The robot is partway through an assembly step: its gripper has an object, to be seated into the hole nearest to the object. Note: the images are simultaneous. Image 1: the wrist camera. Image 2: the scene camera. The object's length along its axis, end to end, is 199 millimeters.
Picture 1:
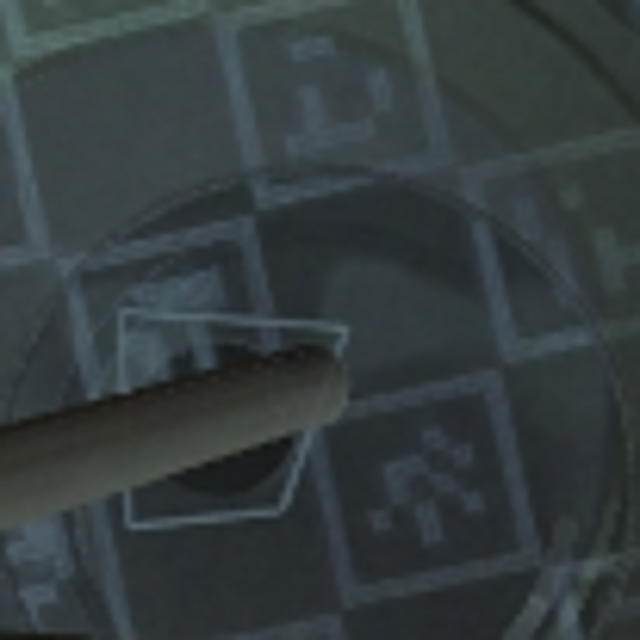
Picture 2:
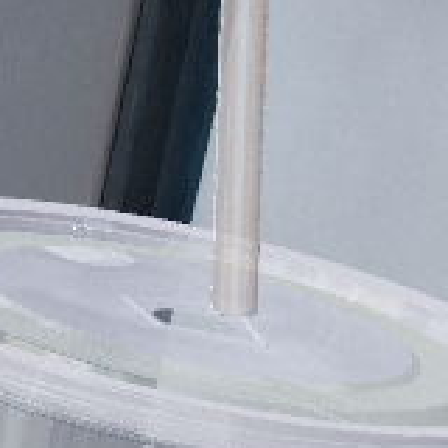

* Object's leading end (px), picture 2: x=233, y=313
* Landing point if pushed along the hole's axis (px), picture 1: x=311, y=386
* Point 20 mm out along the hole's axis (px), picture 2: x=238, y=166
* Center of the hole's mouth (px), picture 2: x=207, y=318
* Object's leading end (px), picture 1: x=308, y=385
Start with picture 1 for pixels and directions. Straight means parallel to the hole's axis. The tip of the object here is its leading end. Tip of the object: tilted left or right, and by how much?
Right by 10.3°
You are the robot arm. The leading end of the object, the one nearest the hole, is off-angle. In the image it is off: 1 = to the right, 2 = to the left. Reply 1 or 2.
1
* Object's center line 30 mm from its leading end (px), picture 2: x=242, y=72
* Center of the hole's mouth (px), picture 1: x=219, y=397
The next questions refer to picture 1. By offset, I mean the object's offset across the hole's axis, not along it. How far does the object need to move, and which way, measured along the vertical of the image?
0.8 mm toward the bottom
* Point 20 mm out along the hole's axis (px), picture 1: x=193, y=387
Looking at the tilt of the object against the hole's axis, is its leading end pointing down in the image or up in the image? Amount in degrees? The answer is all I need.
Up, 6.4°
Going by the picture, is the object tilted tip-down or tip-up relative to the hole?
tip-up
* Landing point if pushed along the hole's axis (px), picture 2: x=229, y=334
